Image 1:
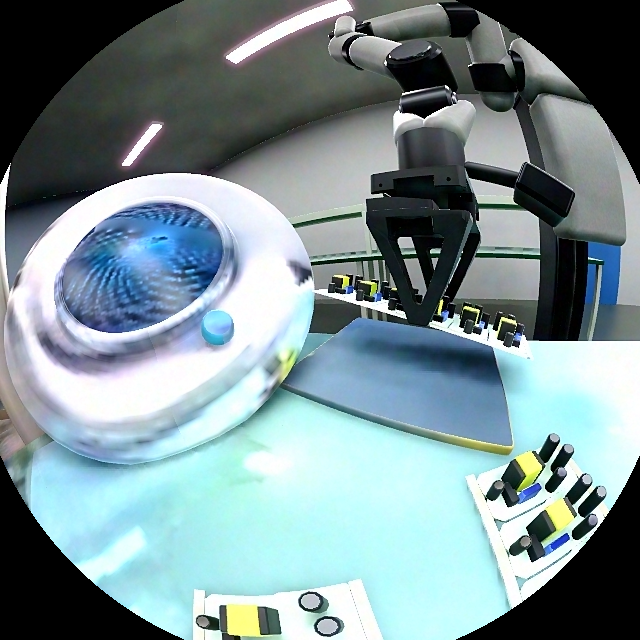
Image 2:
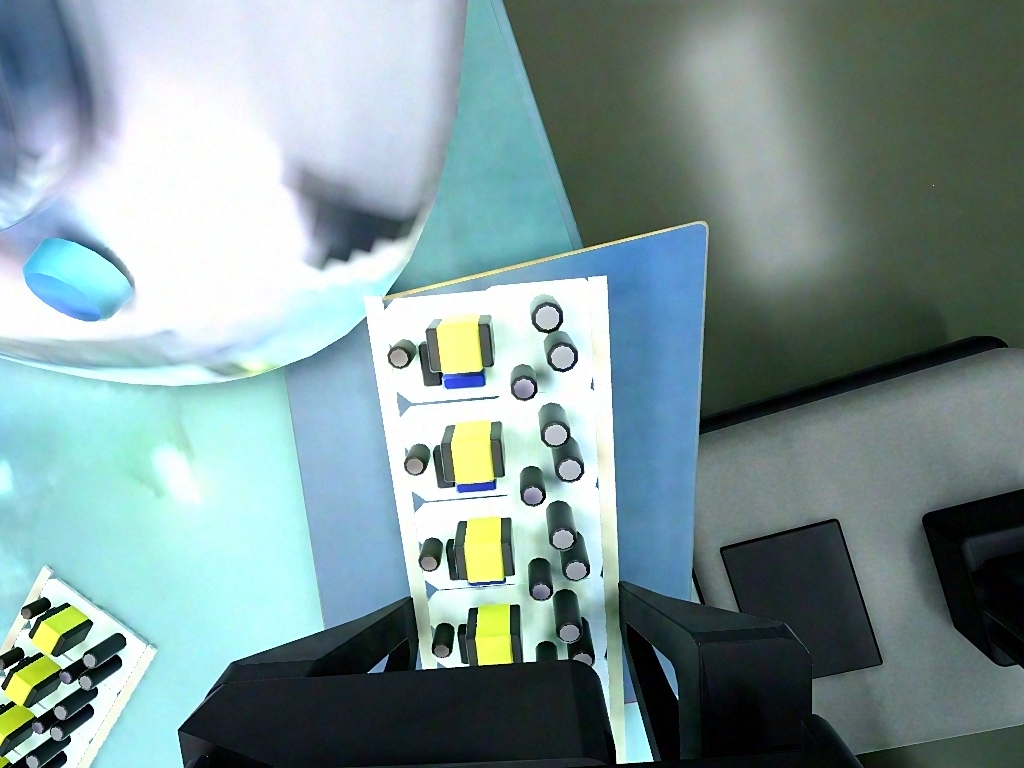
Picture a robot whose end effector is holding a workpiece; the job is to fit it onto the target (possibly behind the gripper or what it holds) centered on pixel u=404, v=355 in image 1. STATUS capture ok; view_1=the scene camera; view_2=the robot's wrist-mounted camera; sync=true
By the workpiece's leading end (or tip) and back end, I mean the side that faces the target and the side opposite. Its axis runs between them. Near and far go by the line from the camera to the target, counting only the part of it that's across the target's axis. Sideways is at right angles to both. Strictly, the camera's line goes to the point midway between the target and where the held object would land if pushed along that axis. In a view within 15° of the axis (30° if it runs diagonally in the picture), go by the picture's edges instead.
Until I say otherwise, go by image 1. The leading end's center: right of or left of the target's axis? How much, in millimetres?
Right, 14.0 mm

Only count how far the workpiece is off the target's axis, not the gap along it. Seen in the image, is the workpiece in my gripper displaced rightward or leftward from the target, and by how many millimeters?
Rightward, 14.0 mm
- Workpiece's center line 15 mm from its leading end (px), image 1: [424, 295]
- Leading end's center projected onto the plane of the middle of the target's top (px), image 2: [529, 542]
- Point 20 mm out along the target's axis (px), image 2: [494, 531]

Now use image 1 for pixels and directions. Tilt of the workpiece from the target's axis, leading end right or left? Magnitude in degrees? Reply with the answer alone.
Left, 12.7°
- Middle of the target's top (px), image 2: [504, 511]
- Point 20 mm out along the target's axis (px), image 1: [404, 333]
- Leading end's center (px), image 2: [514, 586]
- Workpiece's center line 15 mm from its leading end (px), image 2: [515, 619]
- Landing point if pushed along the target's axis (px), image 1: [420, 353]
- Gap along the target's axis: 35.8 mm
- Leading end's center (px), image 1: [421, 313]

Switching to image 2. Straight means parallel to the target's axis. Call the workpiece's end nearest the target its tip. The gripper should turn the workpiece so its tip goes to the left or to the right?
So the tip goes to the right.
